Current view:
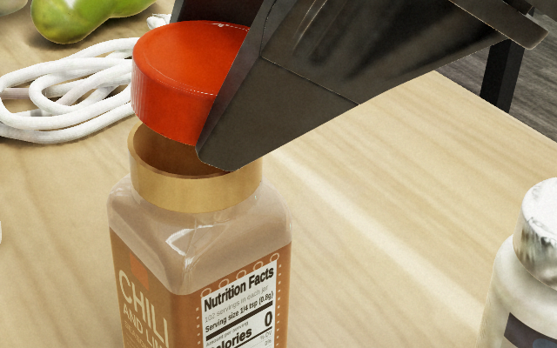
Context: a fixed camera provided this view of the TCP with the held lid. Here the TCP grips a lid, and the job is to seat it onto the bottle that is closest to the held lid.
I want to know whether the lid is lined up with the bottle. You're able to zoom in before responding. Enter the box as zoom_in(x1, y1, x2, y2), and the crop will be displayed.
zoom_in(120, 0, 390, 270)
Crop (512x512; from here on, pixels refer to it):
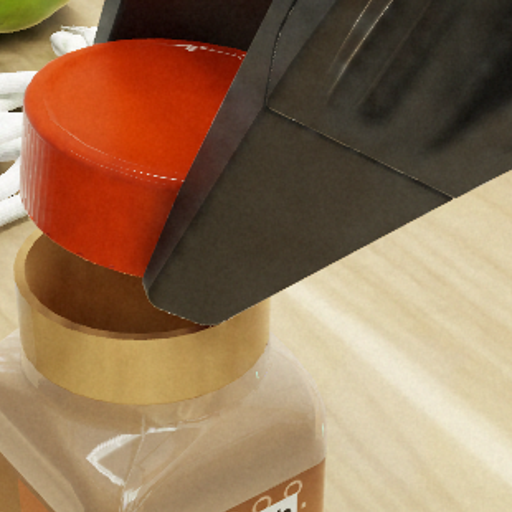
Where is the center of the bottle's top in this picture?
[141, 263]
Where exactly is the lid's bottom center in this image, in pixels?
[179, 198]
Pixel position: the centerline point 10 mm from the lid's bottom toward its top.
[186, 134]
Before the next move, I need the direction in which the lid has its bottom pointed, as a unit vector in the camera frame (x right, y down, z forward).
[-0.14, 0.82, 0.55]
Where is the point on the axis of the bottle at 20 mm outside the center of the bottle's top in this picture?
[135, 138]
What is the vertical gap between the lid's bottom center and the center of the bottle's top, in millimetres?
10 mm
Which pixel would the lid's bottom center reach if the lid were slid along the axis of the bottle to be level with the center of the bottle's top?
[181, 261]
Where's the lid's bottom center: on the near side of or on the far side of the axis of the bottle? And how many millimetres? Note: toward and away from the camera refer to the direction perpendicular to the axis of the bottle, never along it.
0 mm
